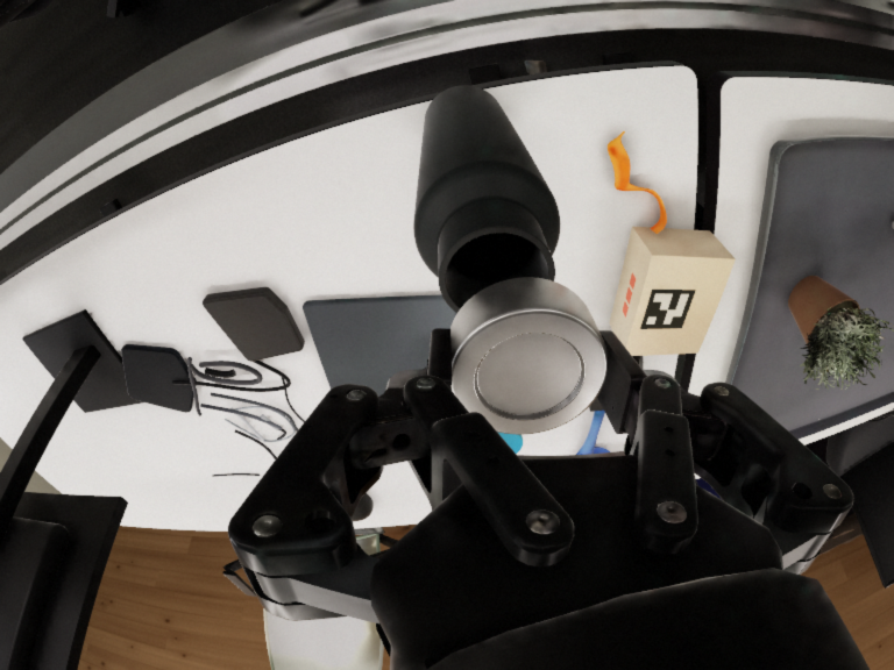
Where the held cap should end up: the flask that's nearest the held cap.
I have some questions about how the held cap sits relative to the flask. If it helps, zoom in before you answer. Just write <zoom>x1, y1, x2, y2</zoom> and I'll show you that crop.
<zoom>380, 170, 650, 440</zoom>
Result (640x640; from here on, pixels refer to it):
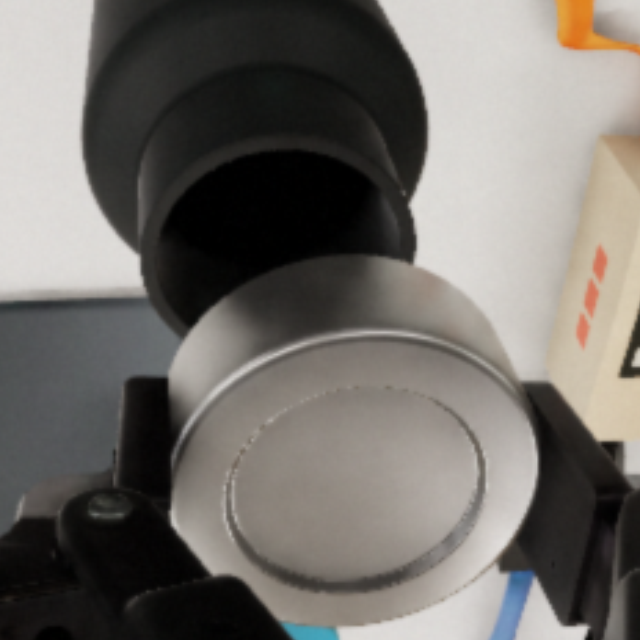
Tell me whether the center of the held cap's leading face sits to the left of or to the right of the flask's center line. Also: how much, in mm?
right, 4.5 mm
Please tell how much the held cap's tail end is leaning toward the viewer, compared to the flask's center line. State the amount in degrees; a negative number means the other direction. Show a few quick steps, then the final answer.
Leading end at (337, 410)
20 mm back along its center line: (355, 489)
If it were straight, that would be at (356, 501)
The difference has a component of 10.9 px toward the viewer
At about 4.62 px/mm, that's 10.9 / 4.62 = 2.4 mm
Its tail end leans asin(2.4 / 20) = 7° that way, so its leading end points away from the viewer
Final answer: 7
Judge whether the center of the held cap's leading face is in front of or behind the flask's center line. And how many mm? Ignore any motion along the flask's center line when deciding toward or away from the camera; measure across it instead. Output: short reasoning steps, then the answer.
Leading end at (337, 410), flask at (279, 259)
Gap along the axis ≈ 27.2 mm
Pushed straight on, it lands at (316, 309)
Its miss has a component of 56.2 px away from the viewer
Scale that way ≈ 4.6 px/mm
Offset = 56.2 / 4.6 = 12.2 mm
Final answer: behind, 12.2 mm
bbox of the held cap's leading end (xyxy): [162, 253, 508, 541]
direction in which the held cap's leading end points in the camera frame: [0.00, -0.56, 0.83]
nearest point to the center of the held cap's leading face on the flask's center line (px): (298, 358)
